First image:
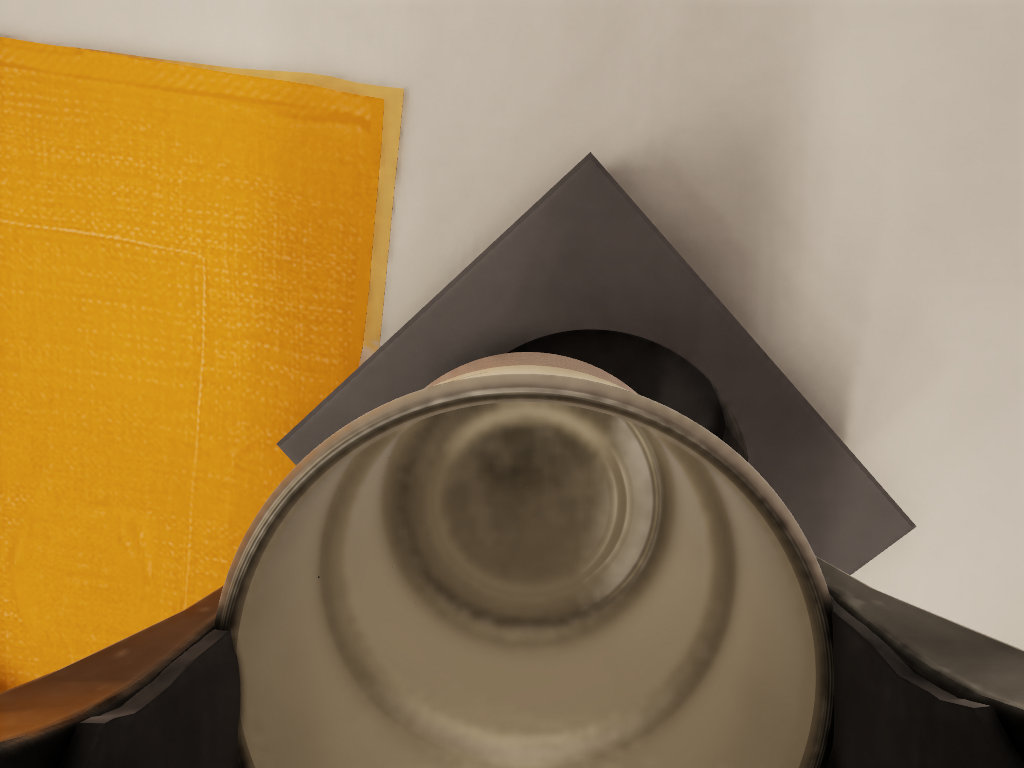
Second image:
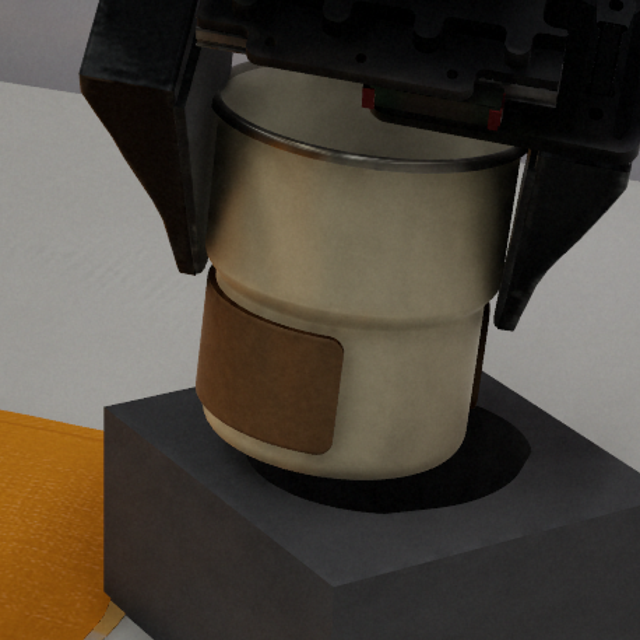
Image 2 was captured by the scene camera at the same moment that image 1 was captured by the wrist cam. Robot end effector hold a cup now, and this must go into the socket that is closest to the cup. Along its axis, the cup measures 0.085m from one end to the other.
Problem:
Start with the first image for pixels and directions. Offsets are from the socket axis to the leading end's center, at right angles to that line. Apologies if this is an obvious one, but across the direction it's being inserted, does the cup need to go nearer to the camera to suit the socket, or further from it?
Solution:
nearer
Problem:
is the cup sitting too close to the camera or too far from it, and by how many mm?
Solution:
too far from the camera, 5 mm
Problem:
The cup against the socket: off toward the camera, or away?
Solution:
away
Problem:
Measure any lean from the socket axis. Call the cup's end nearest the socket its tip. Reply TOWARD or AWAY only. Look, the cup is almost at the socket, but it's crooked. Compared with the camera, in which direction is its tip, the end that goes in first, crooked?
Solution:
AWAY
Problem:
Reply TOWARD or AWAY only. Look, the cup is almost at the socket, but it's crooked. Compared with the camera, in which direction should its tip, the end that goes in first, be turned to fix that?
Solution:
TOWARD
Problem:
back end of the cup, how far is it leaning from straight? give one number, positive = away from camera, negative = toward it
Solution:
-3°
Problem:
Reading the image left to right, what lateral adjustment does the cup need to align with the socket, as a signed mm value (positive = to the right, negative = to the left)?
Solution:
+14 mm
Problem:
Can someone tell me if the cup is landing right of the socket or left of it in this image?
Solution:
It's landing left of it.
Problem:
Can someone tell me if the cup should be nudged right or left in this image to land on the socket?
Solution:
It should be nudged right.
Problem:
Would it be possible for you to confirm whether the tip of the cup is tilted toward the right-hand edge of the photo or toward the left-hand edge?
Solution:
It is tilted toward the left-hand edge.
